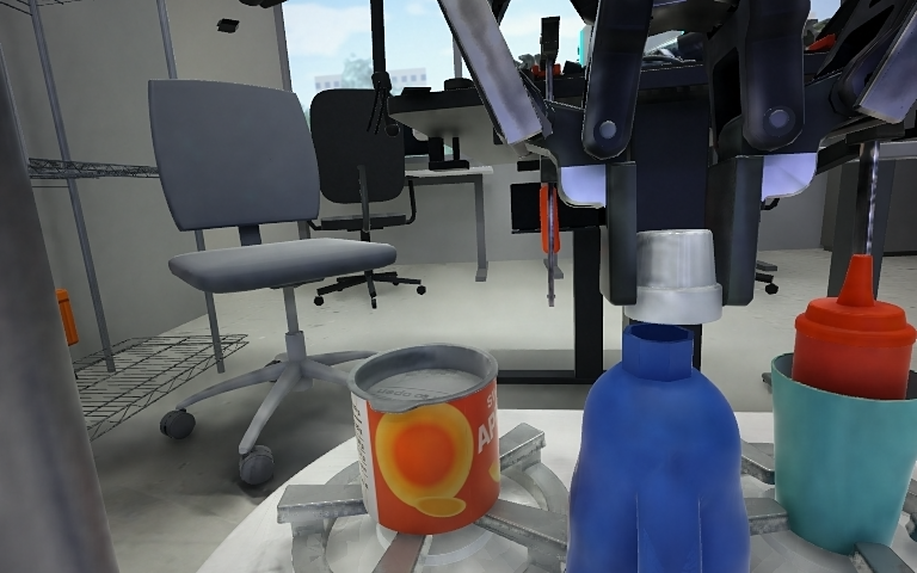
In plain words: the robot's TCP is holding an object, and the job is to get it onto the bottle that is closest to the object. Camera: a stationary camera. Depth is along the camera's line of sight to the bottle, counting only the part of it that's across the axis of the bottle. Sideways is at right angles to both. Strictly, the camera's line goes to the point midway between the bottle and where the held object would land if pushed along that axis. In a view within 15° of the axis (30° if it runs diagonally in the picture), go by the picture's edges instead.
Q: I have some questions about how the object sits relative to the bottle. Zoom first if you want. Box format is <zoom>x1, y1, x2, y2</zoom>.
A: <zoom>610, 220, 780, 390</zoom>
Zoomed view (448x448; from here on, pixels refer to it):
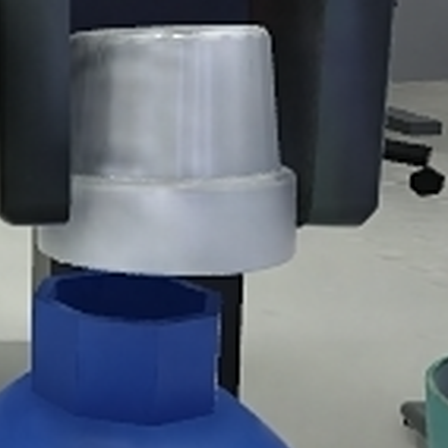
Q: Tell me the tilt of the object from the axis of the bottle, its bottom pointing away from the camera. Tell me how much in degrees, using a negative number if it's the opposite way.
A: -3
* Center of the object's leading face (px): (161, 251)
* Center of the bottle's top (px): (125, 294)
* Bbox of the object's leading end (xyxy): [37, 229, 295, 278]
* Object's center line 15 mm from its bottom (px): (164, 111)
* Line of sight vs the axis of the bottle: 73°
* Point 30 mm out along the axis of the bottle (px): (135, 21)
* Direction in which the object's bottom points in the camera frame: [0.05, 0.99, 0.15]
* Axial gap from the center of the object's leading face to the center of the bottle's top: 5.6 mm
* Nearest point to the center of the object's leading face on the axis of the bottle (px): (127, 245)
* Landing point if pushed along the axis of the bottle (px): (159, 302)
